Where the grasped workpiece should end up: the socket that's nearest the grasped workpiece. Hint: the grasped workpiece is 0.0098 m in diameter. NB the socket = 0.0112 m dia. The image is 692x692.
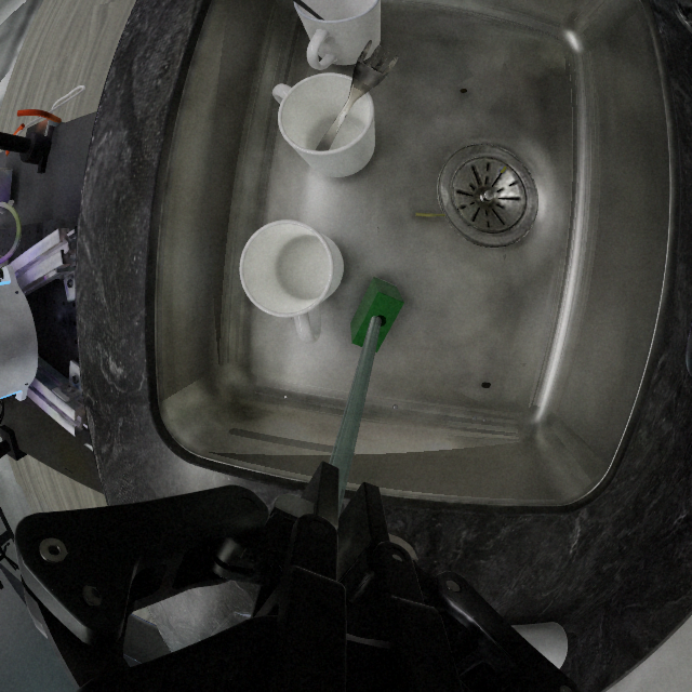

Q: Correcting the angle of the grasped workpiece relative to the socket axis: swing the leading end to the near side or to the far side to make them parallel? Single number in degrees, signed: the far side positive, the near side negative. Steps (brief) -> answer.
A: Leading end at (375, 321)
50 mm back along its center line: (369, 346)
If it were straight, that would be at (382, 349)
The difference has a component of 5.3 px to the near side
At about 1.18 px/mm, that's 5.3 / 1.18 = 4.5 mm
Its tail end leans asin(4.5 / 50) = 5° that way, so its leading end points to the far side
Final answer: -5
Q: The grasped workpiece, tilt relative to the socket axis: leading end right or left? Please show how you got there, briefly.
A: Leading end at (375, 321)
50 mm back along its center line: (369, 346)
If it were straight, that would be at (382, 349)
The difference has a component of 11.5 px left
At about 1.35 px/mm, that's 11.5 / 1.35 = 8.5 mm
Its tail end leans asin(8.5 / 50) = 10° that way, so its leading end points right
Final answer: Right
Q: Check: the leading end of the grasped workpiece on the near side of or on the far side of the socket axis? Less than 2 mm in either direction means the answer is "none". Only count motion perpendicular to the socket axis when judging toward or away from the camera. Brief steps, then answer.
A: Leading end at (375, 321), socket at (380, 320)
Gap along the axis ≈ 4.4 mm
Pushed straight in, it lands at (375, 319)
Its miss has a component of 2.9 px to the near side
Scale that way ≈ 1.03 px/mm
Offset = 2.9 / 1.03 = 2.8 mm
Final answer: Near side
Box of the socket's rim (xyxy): [373, 315, 386, 326]
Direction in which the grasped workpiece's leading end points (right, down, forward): [0.17, -0.44, 0.88]
